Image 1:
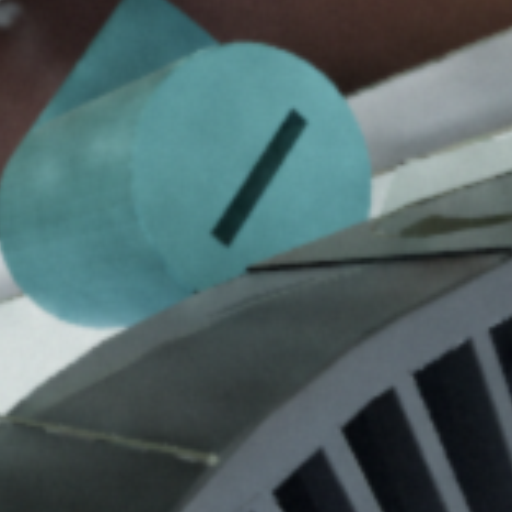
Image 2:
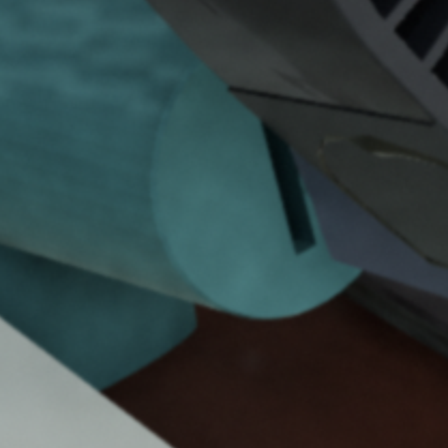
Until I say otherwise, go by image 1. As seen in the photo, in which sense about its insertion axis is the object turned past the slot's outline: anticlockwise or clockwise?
anticlockwise

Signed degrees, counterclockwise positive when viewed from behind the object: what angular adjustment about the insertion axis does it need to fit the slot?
-8.0

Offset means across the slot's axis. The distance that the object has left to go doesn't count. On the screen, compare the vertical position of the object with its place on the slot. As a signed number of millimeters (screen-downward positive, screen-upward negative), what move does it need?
-7.5 mm

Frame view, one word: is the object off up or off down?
down

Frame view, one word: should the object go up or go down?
up

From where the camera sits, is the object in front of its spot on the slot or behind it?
behind
